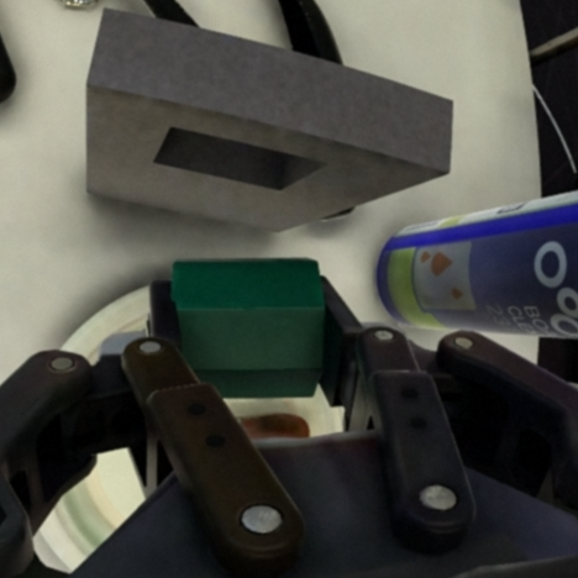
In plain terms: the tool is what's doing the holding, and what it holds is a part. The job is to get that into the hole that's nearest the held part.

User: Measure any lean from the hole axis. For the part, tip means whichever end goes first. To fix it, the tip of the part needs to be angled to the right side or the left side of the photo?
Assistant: It needs to be angled to the right side.
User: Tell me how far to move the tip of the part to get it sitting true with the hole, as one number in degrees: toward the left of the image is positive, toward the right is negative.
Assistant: -10°
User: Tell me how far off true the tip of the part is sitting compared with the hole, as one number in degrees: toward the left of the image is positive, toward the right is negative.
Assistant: 10°
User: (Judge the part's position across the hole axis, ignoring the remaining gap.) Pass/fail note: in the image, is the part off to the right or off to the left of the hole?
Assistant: Off to the right
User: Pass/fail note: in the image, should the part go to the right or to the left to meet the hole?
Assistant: To the left
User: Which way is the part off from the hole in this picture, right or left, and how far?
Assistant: Right, 7.5 mm
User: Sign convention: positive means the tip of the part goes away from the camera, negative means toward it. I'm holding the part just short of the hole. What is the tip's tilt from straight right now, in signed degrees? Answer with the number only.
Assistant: -9
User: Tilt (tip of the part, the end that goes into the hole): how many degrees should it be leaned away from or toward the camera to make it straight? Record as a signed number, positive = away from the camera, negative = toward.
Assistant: 9°
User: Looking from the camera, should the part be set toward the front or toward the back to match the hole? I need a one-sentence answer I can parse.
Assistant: It should be set toward the front.
